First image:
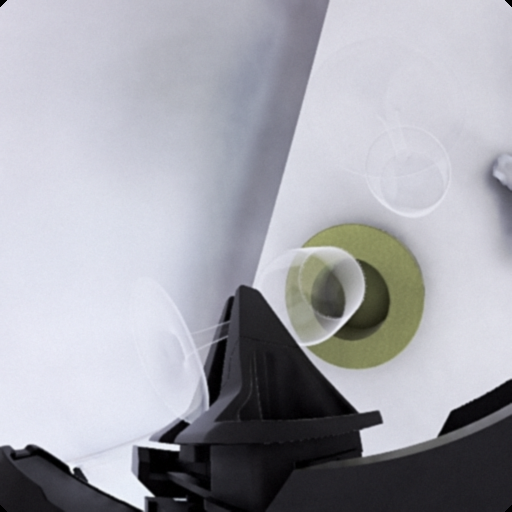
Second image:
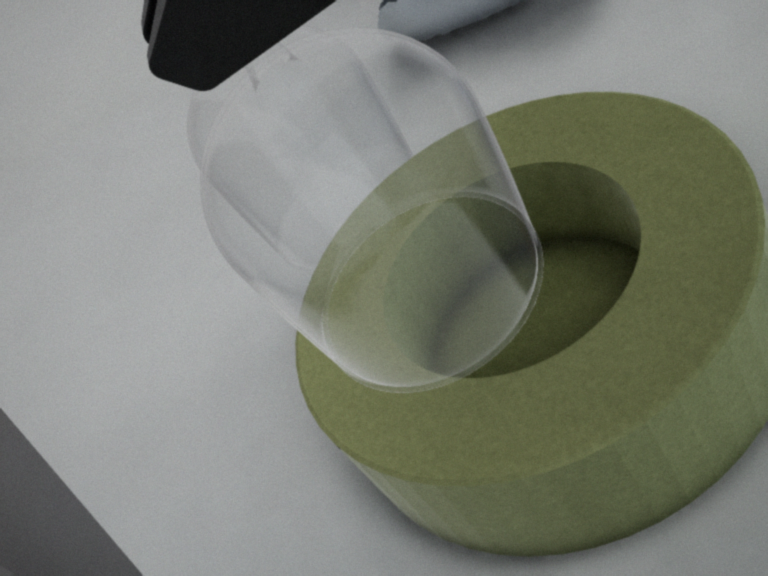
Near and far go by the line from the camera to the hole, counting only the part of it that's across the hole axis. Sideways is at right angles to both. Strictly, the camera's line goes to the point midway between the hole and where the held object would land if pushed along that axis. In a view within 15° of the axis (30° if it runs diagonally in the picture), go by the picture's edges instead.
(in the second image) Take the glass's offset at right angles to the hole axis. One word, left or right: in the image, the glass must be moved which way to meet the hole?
right
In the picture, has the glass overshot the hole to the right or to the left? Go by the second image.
It has overshot to the left.
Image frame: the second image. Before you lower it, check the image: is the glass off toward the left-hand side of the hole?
Yes
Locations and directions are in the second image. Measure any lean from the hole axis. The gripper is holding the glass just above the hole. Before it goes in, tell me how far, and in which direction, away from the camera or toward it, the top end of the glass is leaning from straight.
5.7 degrees, toward the camera
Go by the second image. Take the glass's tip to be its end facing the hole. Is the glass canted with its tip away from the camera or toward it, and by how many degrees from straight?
Tip away from the camera, 5.7°
